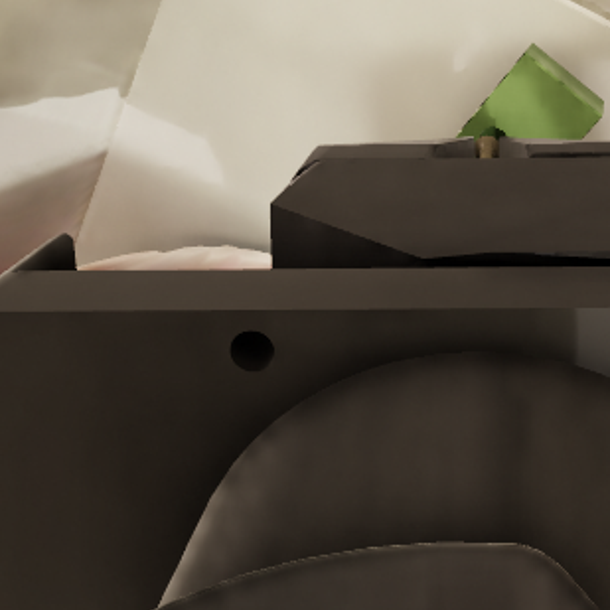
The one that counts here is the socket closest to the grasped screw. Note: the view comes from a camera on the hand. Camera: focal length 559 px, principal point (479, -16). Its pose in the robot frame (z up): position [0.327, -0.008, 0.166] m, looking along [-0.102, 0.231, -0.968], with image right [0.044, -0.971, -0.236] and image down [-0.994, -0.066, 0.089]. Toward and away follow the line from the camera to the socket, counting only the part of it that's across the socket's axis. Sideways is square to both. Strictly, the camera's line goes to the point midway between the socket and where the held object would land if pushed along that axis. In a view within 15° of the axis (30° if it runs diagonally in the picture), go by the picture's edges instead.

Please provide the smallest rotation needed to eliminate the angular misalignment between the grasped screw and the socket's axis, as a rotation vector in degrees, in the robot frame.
[-13, 4, 0]
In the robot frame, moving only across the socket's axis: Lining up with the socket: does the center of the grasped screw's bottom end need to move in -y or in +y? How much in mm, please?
-y, 1 mm
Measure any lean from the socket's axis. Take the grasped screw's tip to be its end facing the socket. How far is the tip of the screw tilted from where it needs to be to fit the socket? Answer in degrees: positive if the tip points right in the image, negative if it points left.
-13.5°
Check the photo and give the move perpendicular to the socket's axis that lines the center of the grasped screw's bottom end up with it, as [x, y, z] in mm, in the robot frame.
[-0.2, -0.6, 0.0]
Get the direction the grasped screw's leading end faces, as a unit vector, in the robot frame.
[0.06, 0.23, -0.97]
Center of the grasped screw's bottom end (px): (486, 148)
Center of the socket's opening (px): (493, 141)
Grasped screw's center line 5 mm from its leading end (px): (486, 156)
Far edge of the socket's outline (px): (486, 153)
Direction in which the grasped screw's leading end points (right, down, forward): [0.01, -0.17, 0.99]
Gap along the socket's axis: 6 mm
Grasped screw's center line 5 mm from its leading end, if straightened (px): (482, 155)
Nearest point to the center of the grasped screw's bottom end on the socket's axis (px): (488, 149)
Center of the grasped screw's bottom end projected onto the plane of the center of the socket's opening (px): (491, 140)
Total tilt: 13.7°
